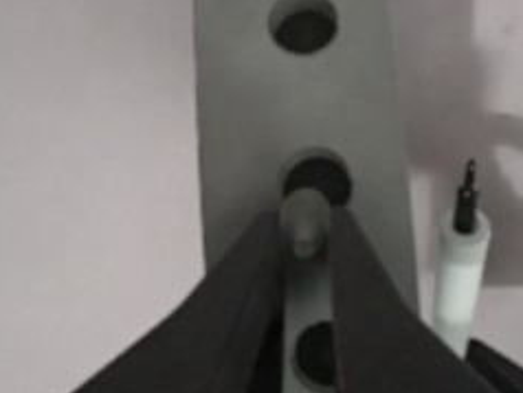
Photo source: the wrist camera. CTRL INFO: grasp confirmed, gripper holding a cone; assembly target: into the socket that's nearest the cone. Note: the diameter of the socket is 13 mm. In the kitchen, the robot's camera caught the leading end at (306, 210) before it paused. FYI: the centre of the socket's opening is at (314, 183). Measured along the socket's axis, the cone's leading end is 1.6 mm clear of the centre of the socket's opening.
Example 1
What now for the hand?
Swing the cone's rear end 25 deg up in the image, pivoting on its leading end. Shift the cone 4.8 mm up in the image. Then guide it straight in.

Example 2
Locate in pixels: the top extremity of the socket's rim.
(315, 145)

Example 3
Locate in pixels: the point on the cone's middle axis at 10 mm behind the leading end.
(304, 232)

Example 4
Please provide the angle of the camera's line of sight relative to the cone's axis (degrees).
19 deg

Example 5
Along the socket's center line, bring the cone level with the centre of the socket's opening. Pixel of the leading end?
(306, 211)
